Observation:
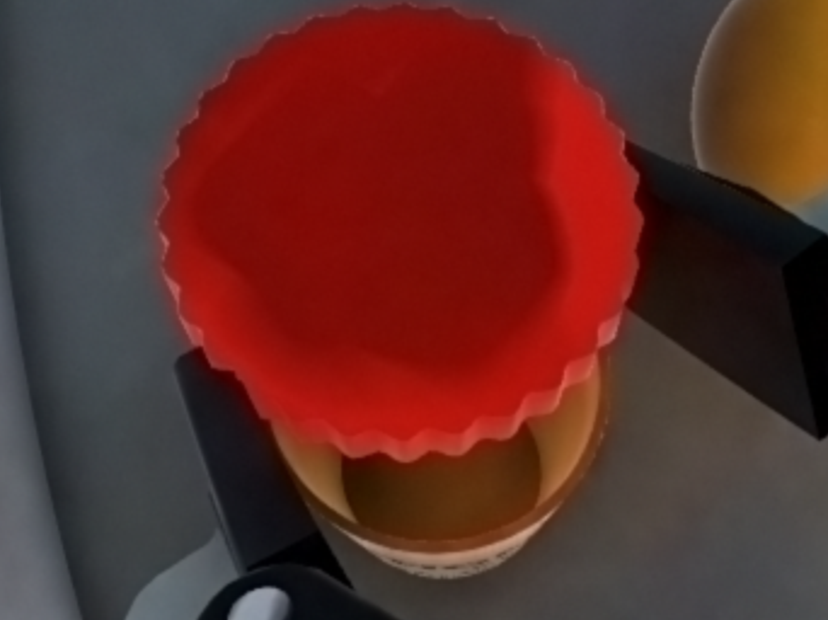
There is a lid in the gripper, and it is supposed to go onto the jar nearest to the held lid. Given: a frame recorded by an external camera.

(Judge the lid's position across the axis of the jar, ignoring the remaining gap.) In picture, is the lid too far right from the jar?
No

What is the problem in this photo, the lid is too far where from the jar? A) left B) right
A

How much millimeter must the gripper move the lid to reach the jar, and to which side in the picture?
1.8 mm to the right

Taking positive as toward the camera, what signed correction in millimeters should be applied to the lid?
+7.4 mm

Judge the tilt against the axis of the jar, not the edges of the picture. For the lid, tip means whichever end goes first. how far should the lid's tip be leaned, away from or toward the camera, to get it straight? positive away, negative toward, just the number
+2°

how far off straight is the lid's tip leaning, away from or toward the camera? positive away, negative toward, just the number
-2°
